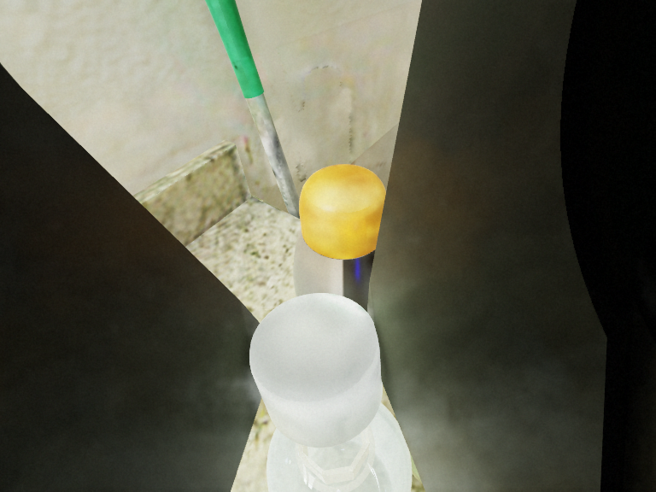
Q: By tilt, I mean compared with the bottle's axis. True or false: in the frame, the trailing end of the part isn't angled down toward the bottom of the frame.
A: True
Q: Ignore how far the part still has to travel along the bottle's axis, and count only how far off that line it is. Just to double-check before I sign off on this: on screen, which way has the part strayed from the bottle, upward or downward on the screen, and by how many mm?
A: Upward, 2.9 mm
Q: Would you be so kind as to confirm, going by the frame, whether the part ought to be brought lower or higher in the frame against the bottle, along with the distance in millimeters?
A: Lower, 2.9 mm
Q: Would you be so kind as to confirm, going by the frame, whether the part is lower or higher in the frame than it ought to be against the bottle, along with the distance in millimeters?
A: Higher, 2.9 mm
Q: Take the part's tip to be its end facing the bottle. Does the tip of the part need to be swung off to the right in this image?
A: No.
